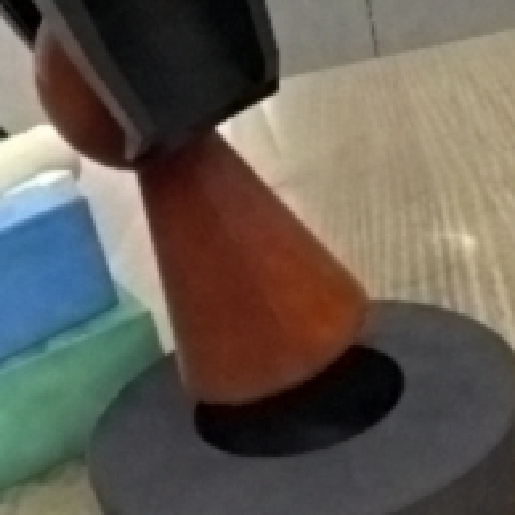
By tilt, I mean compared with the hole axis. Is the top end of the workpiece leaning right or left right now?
Left
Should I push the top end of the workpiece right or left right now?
Right
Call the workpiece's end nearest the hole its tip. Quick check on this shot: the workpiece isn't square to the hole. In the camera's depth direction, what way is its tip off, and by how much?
Away from the camera, 3°
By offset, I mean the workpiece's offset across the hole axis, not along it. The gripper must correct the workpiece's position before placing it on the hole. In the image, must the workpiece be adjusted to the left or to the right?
To the right
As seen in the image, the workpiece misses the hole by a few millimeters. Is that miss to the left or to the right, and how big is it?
To the left, 2 mm
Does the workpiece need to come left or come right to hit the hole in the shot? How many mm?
Right, 2 mm
